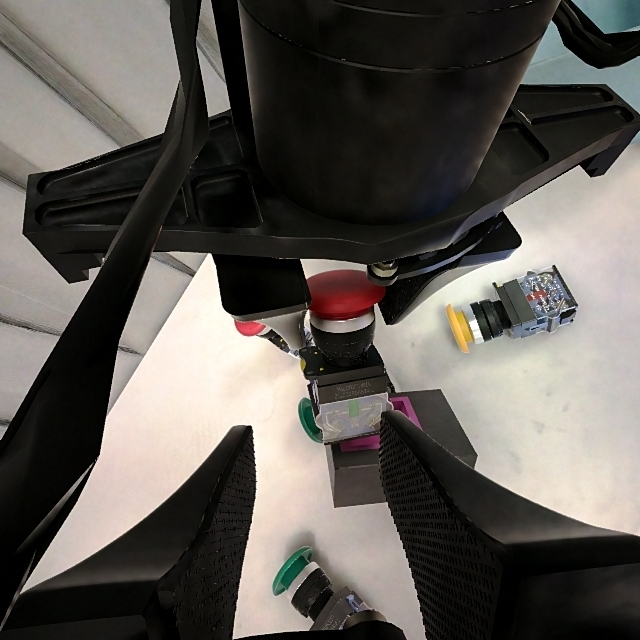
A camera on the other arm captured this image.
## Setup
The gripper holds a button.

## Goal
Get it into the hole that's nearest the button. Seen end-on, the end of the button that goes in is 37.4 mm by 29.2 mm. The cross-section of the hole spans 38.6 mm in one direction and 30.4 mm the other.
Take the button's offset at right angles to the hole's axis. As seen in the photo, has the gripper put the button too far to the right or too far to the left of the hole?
It has put it too far to the left.
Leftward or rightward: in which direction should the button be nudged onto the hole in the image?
Rightward
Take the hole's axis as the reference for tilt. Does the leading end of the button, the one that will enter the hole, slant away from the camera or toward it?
toward
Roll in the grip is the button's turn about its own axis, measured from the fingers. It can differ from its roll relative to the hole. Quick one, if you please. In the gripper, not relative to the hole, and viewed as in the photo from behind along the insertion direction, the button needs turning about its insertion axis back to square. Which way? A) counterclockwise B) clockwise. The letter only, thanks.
A
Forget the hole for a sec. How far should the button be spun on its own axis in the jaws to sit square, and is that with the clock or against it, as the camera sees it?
5 degrees against the clock
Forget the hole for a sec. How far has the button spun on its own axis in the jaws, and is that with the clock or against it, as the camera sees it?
5 degrees with the clock
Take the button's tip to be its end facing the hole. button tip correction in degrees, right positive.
-5
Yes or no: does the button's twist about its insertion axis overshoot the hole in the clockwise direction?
No
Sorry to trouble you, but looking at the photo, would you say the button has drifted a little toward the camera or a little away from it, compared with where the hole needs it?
toward
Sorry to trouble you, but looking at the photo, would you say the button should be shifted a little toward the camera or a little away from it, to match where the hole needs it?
away
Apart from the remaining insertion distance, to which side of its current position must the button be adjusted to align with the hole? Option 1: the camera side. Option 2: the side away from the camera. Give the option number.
2
